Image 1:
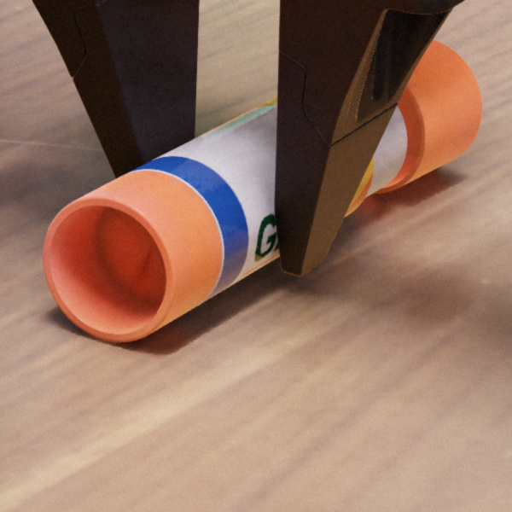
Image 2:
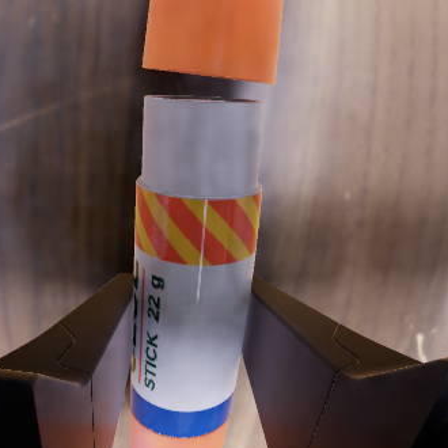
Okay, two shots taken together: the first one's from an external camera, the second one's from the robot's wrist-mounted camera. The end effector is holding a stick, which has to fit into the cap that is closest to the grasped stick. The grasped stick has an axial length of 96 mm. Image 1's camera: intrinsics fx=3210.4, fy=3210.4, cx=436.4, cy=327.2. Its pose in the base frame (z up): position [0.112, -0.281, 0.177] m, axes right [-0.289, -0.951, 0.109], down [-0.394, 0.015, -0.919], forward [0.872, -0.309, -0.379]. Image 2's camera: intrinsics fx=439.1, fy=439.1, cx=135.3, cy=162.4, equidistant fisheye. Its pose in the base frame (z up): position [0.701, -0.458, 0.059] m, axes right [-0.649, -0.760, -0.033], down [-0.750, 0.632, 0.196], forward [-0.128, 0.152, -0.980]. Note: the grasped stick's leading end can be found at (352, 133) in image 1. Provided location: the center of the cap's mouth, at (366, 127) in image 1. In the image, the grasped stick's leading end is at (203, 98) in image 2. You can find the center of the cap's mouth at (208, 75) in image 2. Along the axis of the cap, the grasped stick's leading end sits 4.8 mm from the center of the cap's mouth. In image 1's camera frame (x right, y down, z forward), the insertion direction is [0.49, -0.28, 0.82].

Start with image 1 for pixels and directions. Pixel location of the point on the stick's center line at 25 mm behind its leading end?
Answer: (294, 165)
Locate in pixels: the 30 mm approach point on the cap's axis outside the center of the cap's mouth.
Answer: (286, 163)
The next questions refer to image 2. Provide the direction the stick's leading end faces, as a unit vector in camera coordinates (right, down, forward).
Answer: [0.03, -0.98, -0.19]
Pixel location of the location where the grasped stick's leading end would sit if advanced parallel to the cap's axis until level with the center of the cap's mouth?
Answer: (206, 75)
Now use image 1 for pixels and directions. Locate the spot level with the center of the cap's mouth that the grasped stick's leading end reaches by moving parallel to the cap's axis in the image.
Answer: (364, 128)
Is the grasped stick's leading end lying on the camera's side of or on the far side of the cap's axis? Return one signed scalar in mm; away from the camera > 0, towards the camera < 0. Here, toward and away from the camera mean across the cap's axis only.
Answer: 0.4
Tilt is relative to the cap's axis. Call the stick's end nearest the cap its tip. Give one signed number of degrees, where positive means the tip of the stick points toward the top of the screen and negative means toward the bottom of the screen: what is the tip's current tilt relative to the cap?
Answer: 2
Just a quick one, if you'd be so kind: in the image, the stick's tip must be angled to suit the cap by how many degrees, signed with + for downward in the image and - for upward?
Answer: +2°
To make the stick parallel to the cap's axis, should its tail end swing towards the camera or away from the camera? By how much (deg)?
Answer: 4° away
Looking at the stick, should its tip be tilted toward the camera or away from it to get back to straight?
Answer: toward
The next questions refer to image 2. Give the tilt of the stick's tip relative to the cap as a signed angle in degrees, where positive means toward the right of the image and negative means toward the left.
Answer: -5°
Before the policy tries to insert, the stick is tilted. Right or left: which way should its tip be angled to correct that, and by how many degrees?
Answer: Right, 5 degrees
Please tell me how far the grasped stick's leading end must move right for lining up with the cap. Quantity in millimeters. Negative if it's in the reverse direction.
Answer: 0.4
